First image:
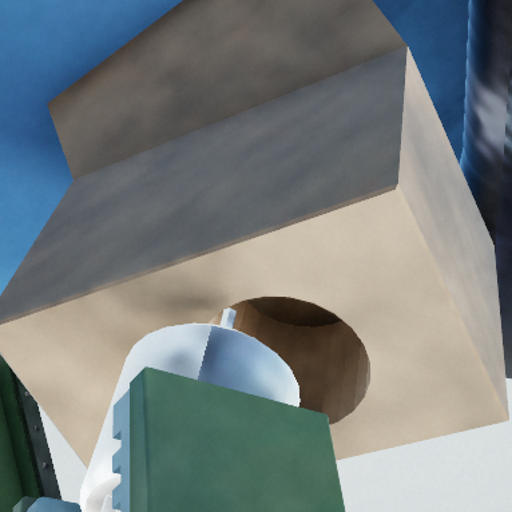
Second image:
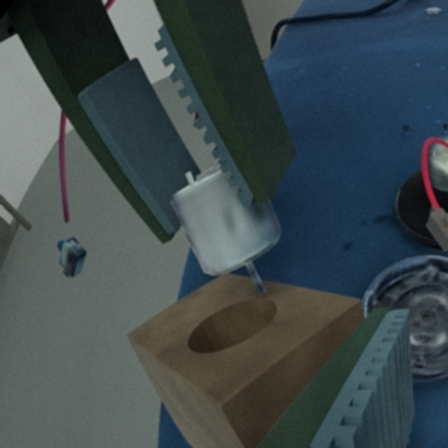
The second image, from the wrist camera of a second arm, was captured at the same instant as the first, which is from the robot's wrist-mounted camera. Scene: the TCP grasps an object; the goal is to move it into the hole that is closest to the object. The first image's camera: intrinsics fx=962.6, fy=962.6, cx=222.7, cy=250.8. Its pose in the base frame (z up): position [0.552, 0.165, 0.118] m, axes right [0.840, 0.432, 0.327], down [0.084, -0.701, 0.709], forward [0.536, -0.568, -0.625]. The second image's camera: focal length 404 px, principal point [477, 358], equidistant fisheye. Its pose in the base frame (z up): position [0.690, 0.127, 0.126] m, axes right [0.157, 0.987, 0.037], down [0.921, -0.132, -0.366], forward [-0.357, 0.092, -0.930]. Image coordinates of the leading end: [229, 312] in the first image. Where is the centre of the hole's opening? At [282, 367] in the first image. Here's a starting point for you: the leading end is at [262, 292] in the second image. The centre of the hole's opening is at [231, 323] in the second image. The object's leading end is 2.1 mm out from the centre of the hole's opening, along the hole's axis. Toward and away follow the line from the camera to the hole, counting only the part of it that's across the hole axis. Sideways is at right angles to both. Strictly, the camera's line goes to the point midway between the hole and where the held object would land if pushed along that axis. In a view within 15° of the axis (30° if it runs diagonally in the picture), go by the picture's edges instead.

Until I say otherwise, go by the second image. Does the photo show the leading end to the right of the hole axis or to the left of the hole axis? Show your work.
Leading end at [262, 292], hole at [231, 323]
Gap along the axis ≈ 2.1 mm
Pushed straight in, it lands at [264, 299]
Its miss has a component of 39.9 px to the right
Scale that way ≈ 3.55 px/mm
Offset = 39.9 / 3.55 = 11.2 mm
=> right
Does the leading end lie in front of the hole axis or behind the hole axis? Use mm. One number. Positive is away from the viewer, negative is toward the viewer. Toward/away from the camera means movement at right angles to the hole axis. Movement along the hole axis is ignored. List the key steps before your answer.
The second image: leading end at [262, 292], hole at [231, 323]
The first image: leading end at [229, 312], hole at [282, 367]
Let g be the gap along the axis, d the offset away from the second image's camera, and s the offset to the right in the second image
s ≈ 11.2 mm
In the second image it looks 4.6 mm out along the axis: 0.92 g + 0.38 d - 0.02 s = 4.6
In the first image it looks -9.0 mm across the axis (right is positive): -0.99 d - 0.15 s = -9.0
Solving: g = 2.2 mm, d = 7.4 mm
=> 7.4
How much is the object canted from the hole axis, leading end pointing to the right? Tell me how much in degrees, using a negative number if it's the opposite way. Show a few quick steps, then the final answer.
Leading end at [262, 292]
50 mm back along its center line: [192, 126]
If it were straight, that would be at [219, 115]
The difference has a component of 28.6 px to the left
At about 3.98 px/mm, that's 28.6 / 3.98 = 7.2 mm
Its rear end leans asin(7.2 / 50) = 8° that way, so its leading end points to the right
=> 8
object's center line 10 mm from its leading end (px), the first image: [216, 364]
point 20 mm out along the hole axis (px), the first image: [262, 463]
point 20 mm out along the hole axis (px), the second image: [206, 253]
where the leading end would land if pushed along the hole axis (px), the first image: [232, 303]
